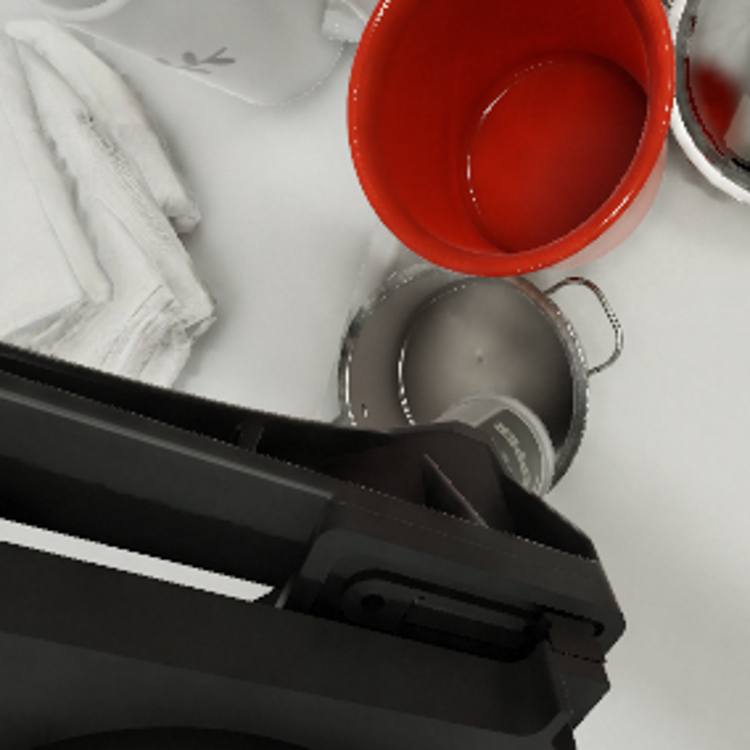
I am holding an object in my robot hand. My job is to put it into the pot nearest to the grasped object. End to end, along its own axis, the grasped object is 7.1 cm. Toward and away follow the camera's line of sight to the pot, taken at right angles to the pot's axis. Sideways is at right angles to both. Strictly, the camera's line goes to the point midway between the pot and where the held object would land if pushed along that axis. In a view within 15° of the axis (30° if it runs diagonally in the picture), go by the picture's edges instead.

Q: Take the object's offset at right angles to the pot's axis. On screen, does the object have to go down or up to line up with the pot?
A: Up
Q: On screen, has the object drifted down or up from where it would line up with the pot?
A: Down
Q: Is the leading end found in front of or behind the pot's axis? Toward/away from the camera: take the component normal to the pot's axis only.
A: In front
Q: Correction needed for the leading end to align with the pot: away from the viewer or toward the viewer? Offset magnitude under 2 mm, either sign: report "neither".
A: Away
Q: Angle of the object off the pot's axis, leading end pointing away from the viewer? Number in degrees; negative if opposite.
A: -5.6
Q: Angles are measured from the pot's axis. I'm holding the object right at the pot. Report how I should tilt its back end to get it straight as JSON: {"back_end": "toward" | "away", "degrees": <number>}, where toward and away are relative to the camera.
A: {"back_end": "toward", "degrees": 5.6}
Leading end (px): (493, 454)
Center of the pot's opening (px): (453, 394)
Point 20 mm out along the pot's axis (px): (431, 403)
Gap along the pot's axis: 4.9 mm
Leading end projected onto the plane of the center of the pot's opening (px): (497, 451)
